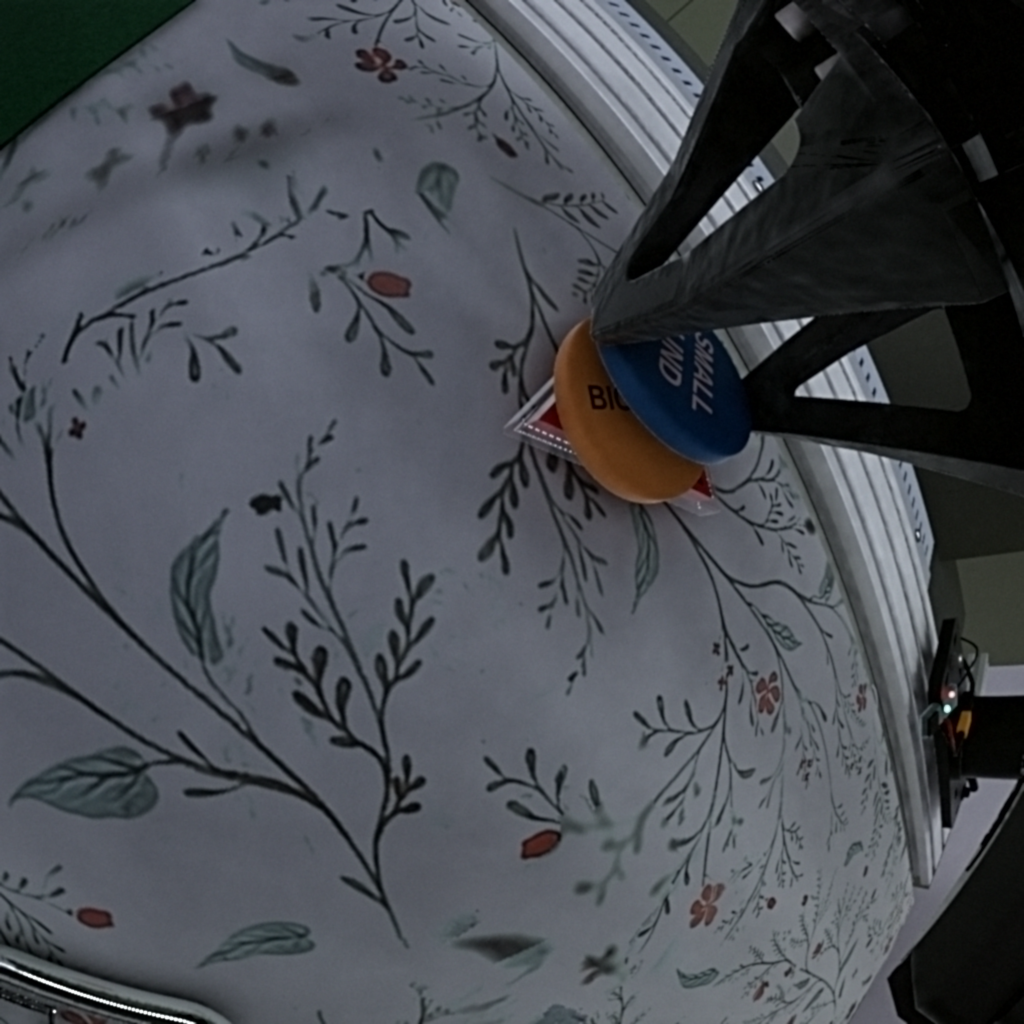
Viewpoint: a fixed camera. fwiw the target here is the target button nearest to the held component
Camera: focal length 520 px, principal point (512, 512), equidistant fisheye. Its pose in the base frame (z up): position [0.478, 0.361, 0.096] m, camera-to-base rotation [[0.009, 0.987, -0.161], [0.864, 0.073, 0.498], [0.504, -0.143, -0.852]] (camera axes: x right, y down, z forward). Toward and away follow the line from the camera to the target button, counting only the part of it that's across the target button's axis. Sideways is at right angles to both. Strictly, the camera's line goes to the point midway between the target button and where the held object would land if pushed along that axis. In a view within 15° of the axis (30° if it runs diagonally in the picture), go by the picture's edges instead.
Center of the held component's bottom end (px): (671, 371)
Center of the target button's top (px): (648, 400)
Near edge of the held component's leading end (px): (616, 390)
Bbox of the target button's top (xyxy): [567, 308, 712, 499]
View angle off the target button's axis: 50.0 degrees
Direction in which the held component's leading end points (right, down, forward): [-0.53, 0.34, 0.78]
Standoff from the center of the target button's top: 7.2 mm
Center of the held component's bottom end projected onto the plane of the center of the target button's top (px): (649, 381)
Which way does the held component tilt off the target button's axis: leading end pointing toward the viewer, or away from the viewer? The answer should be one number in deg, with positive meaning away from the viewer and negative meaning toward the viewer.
-8.2
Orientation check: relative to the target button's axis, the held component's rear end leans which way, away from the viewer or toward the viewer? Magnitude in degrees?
Away, 8.2 degrees
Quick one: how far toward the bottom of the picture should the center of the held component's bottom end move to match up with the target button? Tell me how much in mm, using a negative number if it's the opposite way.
4.1
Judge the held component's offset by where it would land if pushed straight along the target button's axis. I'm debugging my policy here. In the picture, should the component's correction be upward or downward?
Downward
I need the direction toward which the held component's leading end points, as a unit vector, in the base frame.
[0.21, -0.04, -0.98]
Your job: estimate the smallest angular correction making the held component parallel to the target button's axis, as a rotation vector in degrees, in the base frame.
[3, 12, 0]
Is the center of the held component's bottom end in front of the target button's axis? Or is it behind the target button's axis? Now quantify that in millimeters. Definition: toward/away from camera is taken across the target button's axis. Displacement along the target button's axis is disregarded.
Behind, 3.5 mm
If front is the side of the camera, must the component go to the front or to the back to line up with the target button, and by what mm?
To the front, 3.5 mm.
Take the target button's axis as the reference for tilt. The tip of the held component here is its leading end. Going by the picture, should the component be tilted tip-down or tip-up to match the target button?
tip-up
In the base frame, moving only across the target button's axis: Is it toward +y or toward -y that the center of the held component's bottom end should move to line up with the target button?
-y
